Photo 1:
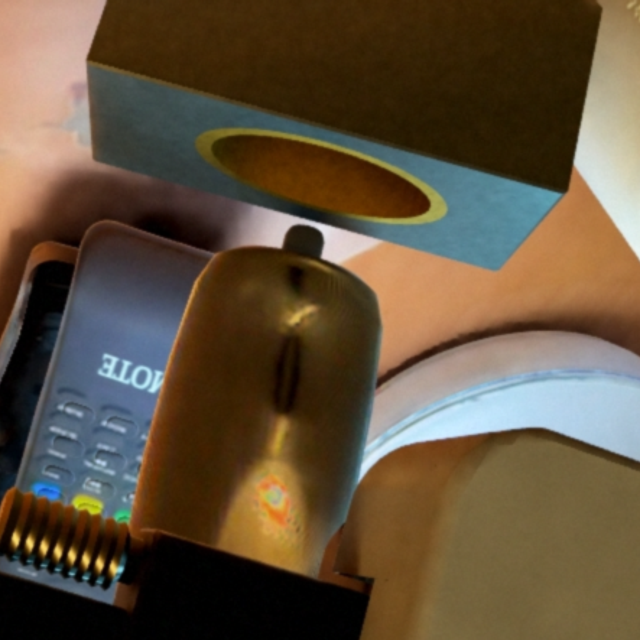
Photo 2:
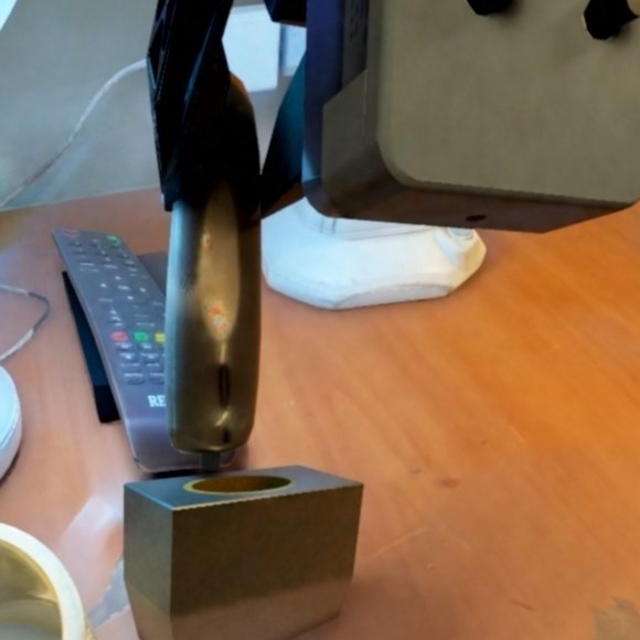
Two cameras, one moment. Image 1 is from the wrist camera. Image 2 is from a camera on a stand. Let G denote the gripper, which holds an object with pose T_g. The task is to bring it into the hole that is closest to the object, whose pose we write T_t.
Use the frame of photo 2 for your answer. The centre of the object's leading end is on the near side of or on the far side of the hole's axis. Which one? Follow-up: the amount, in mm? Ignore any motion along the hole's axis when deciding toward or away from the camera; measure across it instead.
14.9 mm to the far side
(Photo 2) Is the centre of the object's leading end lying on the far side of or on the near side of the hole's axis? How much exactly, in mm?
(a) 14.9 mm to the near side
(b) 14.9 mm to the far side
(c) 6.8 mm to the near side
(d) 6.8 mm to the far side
b
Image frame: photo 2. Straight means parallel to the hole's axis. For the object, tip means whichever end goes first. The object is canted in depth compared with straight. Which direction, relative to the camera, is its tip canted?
Away from the camera
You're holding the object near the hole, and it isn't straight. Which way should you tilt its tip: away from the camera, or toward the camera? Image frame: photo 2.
toward
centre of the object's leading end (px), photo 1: [306, 232]
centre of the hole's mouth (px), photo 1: [320, 178]
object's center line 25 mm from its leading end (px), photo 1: [277, 356]
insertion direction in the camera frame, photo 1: [0.27, -0.92, 0.30]
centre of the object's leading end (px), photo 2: [210, 468]
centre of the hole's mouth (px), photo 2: [242, 483]
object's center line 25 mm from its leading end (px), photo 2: [212, 399]
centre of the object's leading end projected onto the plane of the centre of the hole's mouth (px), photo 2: [210, 472]
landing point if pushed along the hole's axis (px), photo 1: [308, 224]
